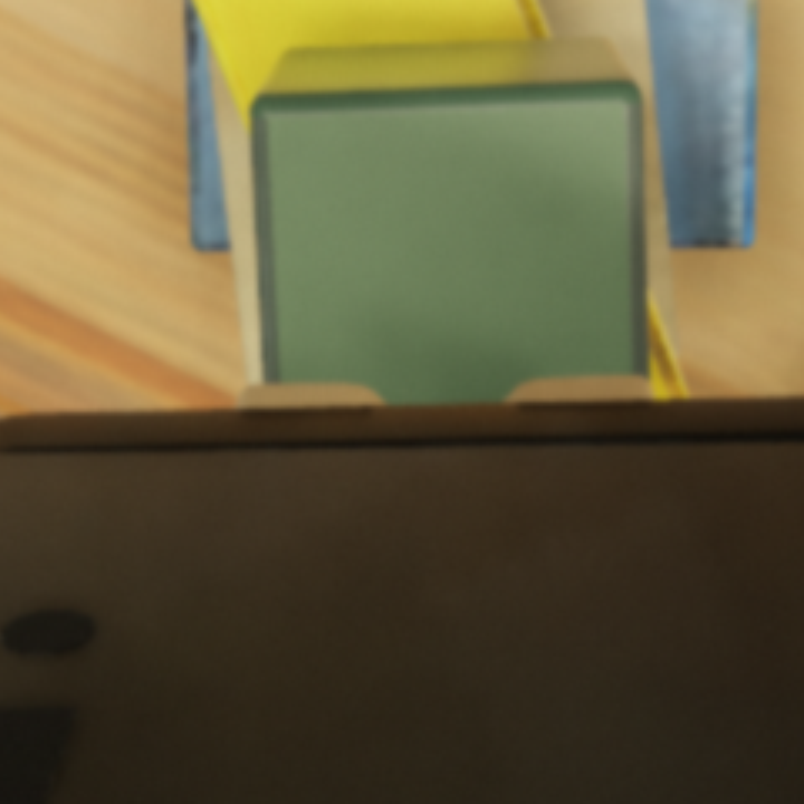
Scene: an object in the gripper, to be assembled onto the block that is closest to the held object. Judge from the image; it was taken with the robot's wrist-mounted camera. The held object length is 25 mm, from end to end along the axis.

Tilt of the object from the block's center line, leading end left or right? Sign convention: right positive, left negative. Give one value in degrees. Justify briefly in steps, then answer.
Leading end at (449, 554)
10 mm back along its center line: (450, 653)
If it were straight, that would be at (448, 617)
The difference has a component of 1.7 px right
At about 17.6 px/mm, that's 1.7 / 17.6 = 0.1 mm
Its rear end leans asin(0.1 / 10) = 1° that way, so its leading end points left
=> -1

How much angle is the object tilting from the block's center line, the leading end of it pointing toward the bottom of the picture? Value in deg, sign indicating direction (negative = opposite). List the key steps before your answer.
Leading end at (449, 554)
10 mm back along its center line: (450, 653)
If it were straight, that would be at (448, 617)
The difference has a component of 38.0 px toward the bottom of the picture
At about 16.79 px/mm, that's 38.0 / 16.79 = 2.3 mm
Its rear end leans asin(2.3 / 10) = 13° that way, so its leading end points toward the top of the picture
=> -13

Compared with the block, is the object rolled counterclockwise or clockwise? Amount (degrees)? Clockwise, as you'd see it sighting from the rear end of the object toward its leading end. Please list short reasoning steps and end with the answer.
Across its leading end, its midline runs from (248, 558) to (650, 550)
Matched to the block, that would run from (248, 561) to (650, 547)
So it's rolled about 1° clockwise
=> clockwise, 1°

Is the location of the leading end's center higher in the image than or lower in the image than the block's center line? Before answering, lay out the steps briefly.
Leading end at (449, 554), block at (452, 279)
Gap along the axis ≈ 31.8 mm
Pushed straight on, it lands at (451, 404)
Its miss has a component of 124.8 px toward the bottom of the picture
Scale that way ≈ 12.88 px/mm
Offset = 124.8 / 12.88 = 9.7 mm
=> lower

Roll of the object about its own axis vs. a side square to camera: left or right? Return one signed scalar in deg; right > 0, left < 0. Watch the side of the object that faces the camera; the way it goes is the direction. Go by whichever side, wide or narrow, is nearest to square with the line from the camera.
-1
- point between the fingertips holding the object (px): (451, 662)
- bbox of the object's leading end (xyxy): [236, 371, 653, 725]
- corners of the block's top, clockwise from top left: (245, 96), (644, 81), (654, 458), (265, 472)
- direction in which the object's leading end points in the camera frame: [-0.01, -0.36, 0.93]
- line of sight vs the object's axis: 34°
